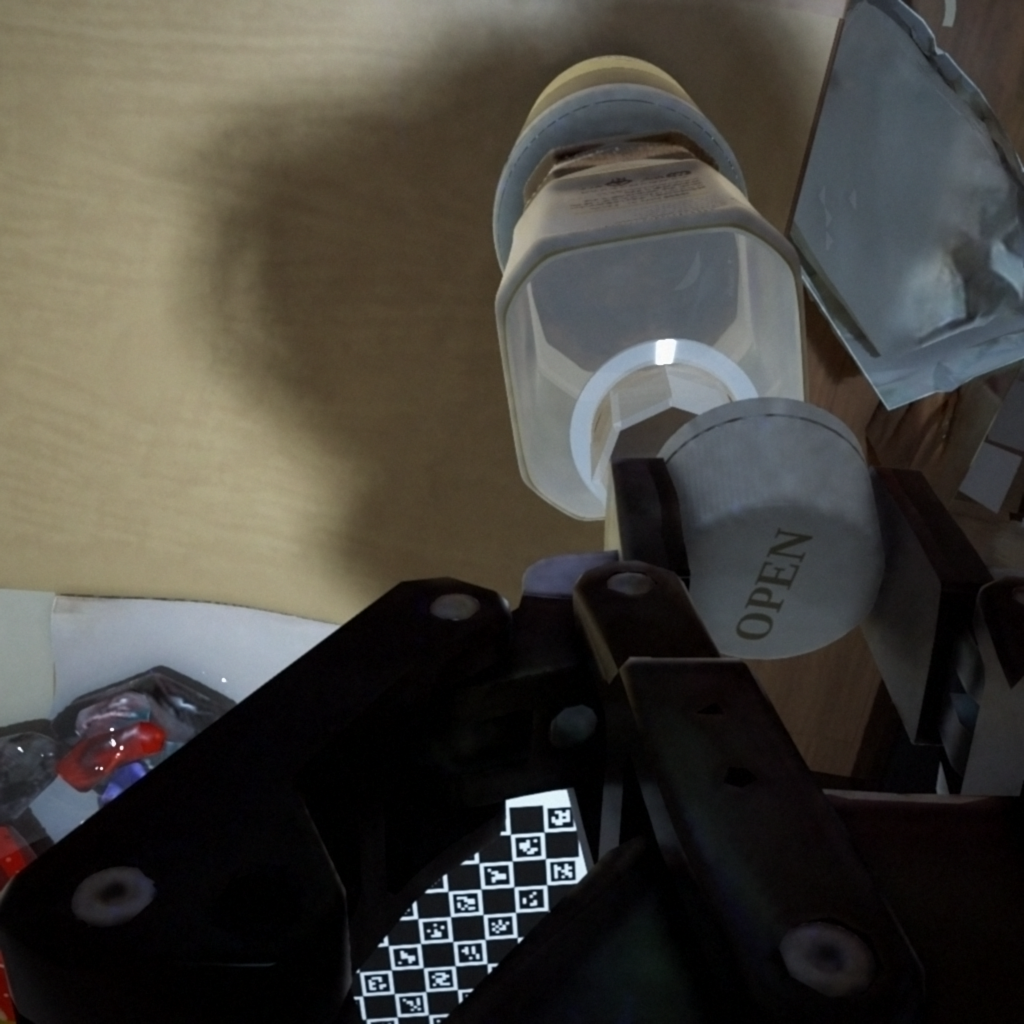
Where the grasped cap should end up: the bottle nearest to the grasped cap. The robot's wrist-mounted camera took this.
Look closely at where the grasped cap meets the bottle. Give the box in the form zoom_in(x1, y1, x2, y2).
zoom_in(430, 160, 970, 700)
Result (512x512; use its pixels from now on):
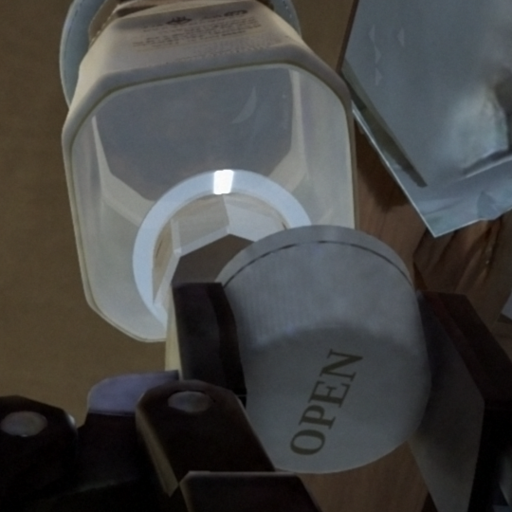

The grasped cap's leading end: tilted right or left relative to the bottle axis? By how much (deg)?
5 deg right

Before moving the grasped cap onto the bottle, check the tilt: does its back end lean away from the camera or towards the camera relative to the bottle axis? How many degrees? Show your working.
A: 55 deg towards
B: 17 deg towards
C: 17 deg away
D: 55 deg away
If it were straight, the grasped cap would be seen about 23° from end-on
It's seen about 40° from end-on
Its back end leans 40 - 23 = 17° away from the camera, so its leading end points towards the camera
Answer: C
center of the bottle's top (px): [233, 300]
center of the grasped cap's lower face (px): [309, 307]
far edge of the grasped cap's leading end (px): [330, 379]
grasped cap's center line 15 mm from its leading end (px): [320, 374]
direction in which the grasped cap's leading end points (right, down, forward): [0.05, -0.65, 0.76]
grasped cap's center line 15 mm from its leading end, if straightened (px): [323, 347]
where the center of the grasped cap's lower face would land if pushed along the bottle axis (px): [299, 282]
